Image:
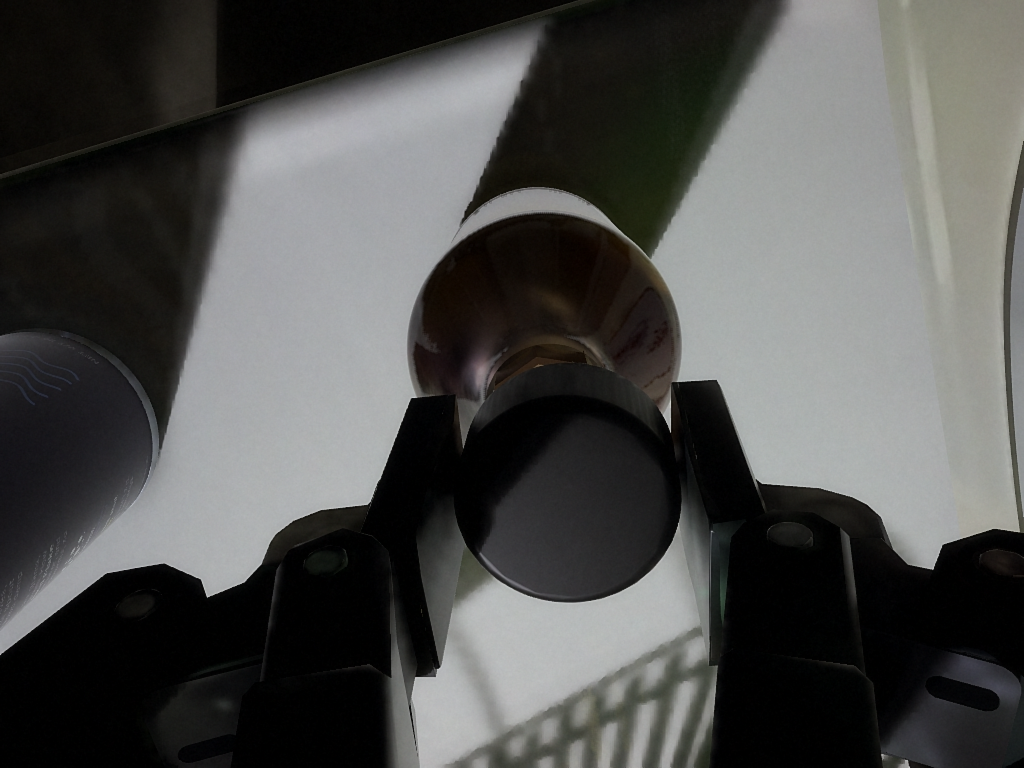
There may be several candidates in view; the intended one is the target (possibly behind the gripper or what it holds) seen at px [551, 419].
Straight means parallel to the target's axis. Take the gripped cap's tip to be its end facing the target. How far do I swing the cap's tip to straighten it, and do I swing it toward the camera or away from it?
3°, away from the camera

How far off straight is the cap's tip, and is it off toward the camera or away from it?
3°, toward the camera

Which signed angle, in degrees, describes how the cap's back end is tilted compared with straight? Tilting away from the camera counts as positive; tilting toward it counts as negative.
+3°

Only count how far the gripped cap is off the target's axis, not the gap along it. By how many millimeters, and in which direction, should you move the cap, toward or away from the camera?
6.2 mm away from the camera

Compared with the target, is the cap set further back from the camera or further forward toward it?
Further forward

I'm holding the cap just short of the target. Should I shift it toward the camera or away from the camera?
I should shift it away from the camera.

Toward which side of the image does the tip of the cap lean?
Right

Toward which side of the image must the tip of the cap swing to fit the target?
Left

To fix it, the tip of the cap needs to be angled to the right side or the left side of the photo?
It needs to be angled to the left side.

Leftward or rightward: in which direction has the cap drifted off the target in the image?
Rightward
